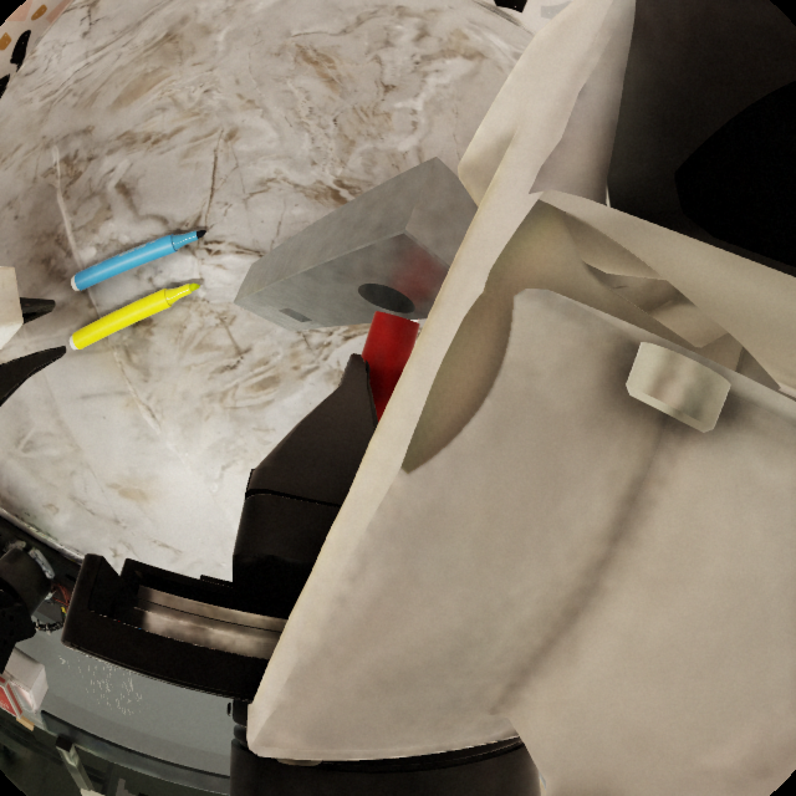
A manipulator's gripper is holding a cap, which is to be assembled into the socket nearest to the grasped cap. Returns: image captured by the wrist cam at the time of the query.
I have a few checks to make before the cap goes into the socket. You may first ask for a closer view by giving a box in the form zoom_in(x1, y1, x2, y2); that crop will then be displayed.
zoom_in(320, 240, 500, 420)
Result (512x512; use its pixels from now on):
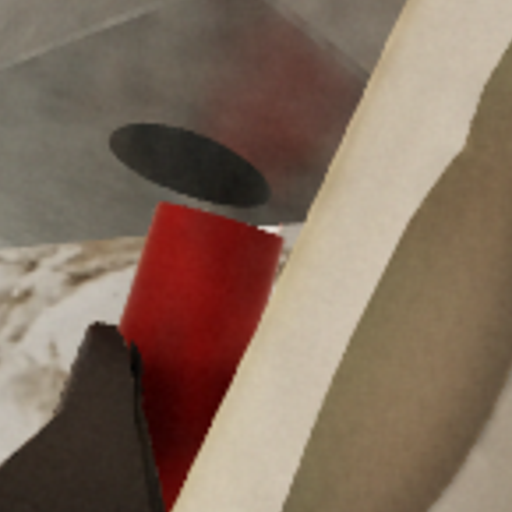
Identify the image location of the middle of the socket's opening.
(189, 166)
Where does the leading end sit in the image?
(221, 220)
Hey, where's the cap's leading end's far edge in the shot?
(217, 222)
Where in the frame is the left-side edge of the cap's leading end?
(157, 201)
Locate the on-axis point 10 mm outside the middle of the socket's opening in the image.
(161, 239)
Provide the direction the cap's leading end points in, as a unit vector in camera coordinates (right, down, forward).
[0.28, -0.95, -0.14]
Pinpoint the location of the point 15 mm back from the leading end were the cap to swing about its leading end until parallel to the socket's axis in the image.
(178, 338)
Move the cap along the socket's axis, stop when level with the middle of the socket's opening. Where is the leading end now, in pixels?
(239, 171)
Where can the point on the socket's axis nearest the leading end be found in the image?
(170, 214)
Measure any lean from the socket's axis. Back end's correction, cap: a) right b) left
b
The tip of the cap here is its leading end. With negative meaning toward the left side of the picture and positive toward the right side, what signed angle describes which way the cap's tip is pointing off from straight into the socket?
-4.1°
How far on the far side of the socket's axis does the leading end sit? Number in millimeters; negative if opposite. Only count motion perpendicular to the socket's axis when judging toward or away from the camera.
-4.5
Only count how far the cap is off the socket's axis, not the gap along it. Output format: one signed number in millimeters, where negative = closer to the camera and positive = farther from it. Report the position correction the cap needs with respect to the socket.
4.5
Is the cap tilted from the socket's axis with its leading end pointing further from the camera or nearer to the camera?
nearer
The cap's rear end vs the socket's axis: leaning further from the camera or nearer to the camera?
further
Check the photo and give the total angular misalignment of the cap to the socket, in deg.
15.9
